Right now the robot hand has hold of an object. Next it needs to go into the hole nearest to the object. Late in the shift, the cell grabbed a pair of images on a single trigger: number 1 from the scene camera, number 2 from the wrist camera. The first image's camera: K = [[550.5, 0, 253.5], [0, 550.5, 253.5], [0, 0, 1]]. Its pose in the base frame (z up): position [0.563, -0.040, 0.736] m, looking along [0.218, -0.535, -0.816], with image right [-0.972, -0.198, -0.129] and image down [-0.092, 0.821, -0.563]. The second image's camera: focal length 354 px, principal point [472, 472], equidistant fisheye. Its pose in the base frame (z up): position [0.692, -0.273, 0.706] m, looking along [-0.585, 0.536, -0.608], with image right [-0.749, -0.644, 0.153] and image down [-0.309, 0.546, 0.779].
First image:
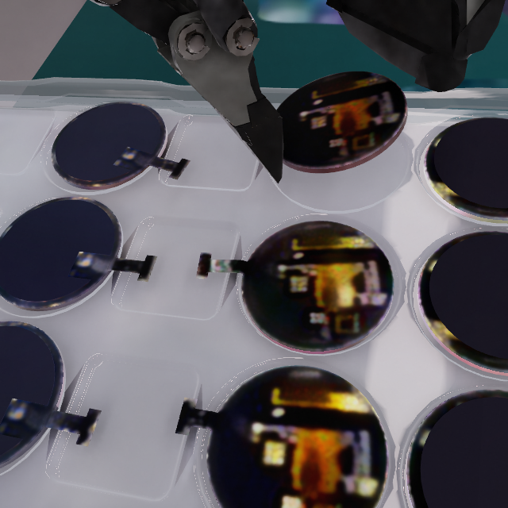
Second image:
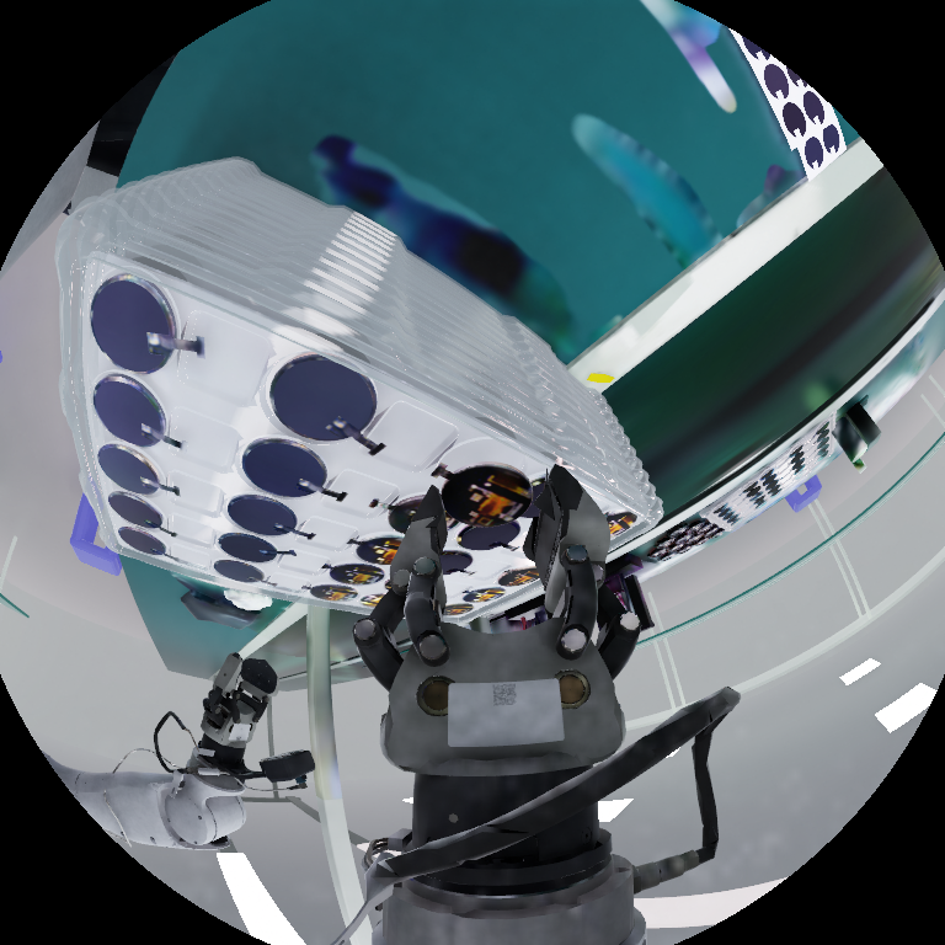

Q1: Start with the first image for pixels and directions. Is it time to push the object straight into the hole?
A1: No. Tilt the object's back end 12° to the right and 2° toward the viewer, pivoting on its leading end. Then push it straight in.
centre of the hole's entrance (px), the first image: [337, 156]
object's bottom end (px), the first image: [336, 123]
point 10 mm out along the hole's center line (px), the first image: [337, 134]
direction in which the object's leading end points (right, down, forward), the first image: [0.32, 0.58, 0.75]
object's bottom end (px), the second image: [486, 494]
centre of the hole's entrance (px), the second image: [482, 472]
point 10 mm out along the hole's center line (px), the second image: [485, 487]
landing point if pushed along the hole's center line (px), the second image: [481, 471]
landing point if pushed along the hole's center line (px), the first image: [336, 155]
